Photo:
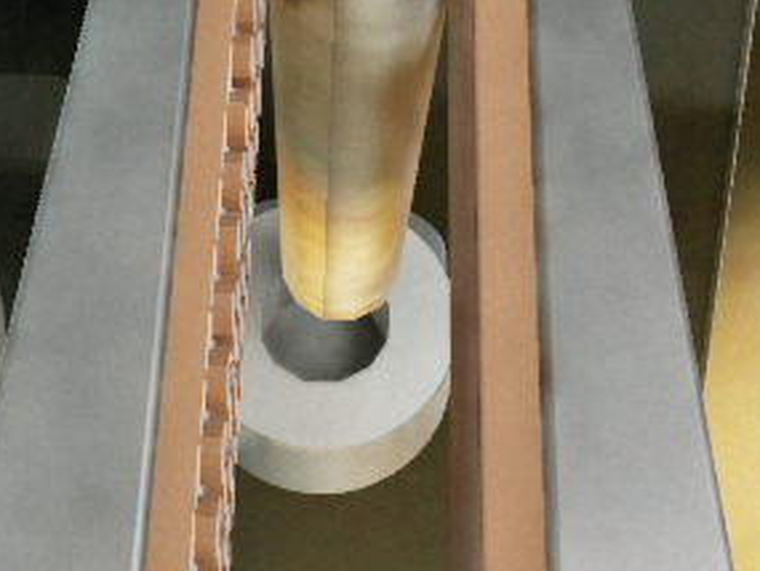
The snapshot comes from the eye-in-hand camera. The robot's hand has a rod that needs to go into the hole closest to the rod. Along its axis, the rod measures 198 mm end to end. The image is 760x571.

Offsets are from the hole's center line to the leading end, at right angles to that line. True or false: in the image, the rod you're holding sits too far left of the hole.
False
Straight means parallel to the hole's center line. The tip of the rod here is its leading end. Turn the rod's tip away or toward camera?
toward
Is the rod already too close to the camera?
No
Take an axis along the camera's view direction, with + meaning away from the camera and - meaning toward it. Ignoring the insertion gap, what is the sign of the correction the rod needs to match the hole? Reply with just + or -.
-
